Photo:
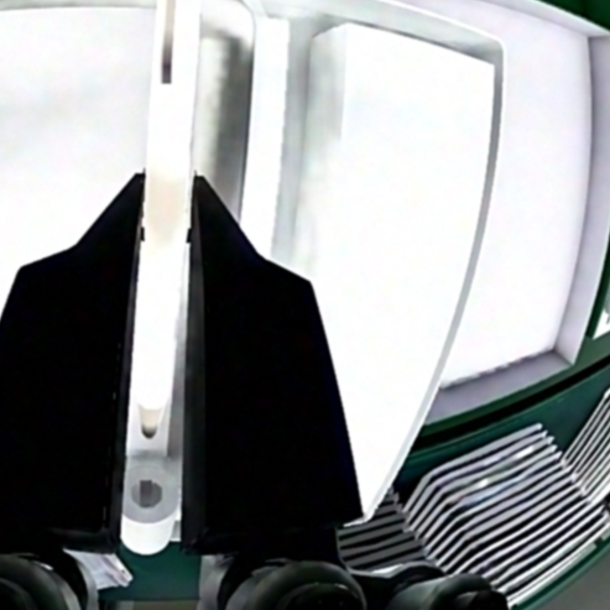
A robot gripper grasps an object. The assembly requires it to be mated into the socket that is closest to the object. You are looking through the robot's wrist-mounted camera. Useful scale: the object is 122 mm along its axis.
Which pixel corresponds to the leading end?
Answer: [149, 435]

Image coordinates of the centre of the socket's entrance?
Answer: [146, 493]

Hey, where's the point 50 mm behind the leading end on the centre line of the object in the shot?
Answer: [160, 258]

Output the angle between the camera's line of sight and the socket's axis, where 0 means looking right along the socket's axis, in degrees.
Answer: 19 deg

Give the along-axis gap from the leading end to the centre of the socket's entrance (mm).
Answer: 22.2 mm

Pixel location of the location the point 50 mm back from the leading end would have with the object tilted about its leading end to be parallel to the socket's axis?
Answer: [154, 296]

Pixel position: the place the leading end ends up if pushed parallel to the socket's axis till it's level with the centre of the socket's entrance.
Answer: [148, 467]

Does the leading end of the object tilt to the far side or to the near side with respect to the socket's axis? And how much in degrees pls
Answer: Near side, 15 deg

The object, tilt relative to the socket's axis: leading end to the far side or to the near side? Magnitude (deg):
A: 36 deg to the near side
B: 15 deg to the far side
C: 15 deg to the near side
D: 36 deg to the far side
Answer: C

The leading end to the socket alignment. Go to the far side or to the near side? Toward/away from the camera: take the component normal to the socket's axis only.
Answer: Near side

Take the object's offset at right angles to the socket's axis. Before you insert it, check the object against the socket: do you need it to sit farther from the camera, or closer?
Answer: Closer

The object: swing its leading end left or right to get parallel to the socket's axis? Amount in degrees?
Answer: Right, 1 deg

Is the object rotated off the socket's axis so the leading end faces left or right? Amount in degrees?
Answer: Left, 1 deg
